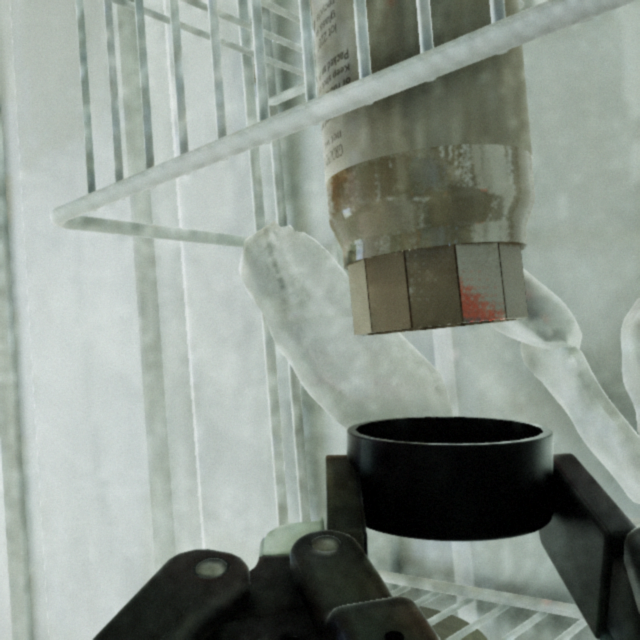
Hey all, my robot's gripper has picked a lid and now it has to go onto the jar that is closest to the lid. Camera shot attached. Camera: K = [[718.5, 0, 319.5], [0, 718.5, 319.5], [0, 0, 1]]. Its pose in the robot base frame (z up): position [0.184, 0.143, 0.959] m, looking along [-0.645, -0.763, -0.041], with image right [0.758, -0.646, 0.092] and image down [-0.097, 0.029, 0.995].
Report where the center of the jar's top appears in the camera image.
[440, 327]
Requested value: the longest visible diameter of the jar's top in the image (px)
172 px
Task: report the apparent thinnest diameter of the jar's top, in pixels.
3 px
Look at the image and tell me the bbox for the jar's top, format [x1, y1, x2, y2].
[356, 319, 527, 335]
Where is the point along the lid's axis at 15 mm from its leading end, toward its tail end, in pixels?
[448, 496]
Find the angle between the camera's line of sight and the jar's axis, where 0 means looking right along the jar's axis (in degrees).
89°
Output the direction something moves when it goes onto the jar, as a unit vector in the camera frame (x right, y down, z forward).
[-0.09, -0.99, 0.04]
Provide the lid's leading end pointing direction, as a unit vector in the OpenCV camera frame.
[-0.02, -1.00, 0.01]
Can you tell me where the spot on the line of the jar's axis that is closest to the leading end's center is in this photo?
[450, 426]
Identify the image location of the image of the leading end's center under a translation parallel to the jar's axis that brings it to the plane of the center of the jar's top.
[437, 327]
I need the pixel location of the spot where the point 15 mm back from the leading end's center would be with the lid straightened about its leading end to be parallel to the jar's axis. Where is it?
[454, 496]
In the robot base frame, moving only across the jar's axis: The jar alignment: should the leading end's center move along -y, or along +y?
-y
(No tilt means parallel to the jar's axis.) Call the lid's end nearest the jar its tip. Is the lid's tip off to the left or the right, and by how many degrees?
The right, 5°
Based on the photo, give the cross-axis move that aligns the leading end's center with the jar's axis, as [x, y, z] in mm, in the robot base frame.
[-0.9, -2.9, 0.0]
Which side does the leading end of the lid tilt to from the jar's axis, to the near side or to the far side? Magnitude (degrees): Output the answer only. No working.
Near side, 1°
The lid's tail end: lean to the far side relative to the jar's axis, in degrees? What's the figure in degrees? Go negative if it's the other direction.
1
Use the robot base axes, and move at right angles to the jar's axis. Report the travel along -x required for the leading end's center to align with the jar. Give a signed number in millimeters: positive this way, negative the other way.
0.9
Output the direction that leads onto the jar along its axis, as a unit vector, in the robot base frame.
[0.00, 0.00, -1.00]
